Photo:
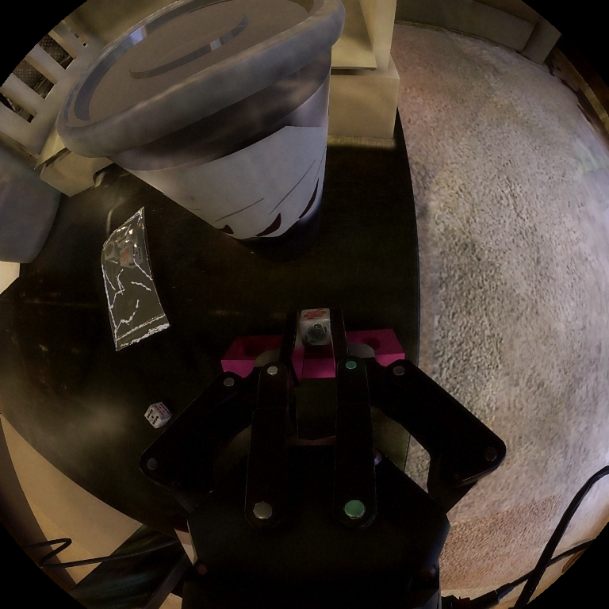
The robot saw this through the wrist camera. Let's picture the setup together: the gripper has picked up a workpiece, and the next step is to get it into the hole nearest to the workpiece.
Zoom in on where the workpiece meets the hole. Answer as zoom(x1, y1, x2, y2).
zoom(260, 290, 360, 390)
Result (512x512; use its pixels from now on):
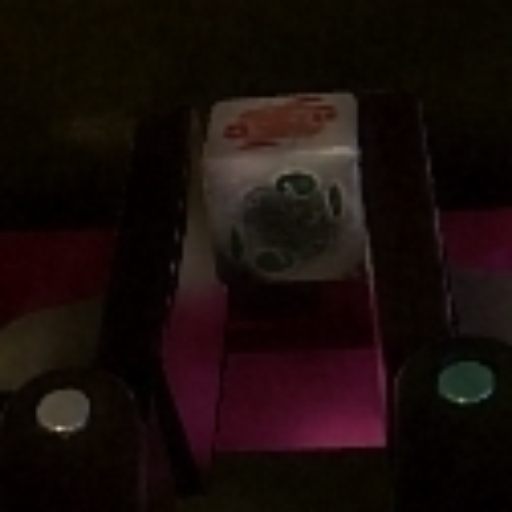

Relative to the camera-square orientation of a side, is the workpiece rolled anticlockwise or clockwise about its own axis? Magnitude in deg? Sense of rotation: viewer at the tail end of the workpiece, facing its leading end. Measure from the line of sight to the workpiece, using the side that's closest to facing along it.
5 deg clockwise

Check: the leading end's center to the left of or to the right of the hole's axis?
right

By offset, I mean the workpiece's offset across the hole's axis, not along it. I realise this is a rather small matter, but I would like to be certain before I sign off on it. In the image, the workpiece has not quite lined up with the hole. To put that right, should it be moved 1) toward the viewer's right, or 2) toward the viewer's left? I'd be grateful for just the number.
2

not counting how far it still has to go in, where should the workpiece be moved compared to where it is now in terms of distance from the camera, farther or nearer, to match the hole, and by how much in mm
farther, 6.8 mm
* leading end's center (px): (294, 249)
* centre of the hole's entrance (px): (247, 290)
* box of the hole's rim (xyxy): [164, 252, 322, 332]
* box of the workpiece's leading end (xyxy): [216, 210, 369, 291]
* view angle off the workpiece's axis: 61 deg
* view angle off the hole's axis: 61 deg
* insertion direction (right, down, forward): [0.09, 0.94, 0.33]
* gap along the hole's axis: 8.5 mm
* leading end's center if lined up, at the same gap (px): (240, 226)
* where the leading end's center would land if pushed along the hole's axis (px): (300, 315)
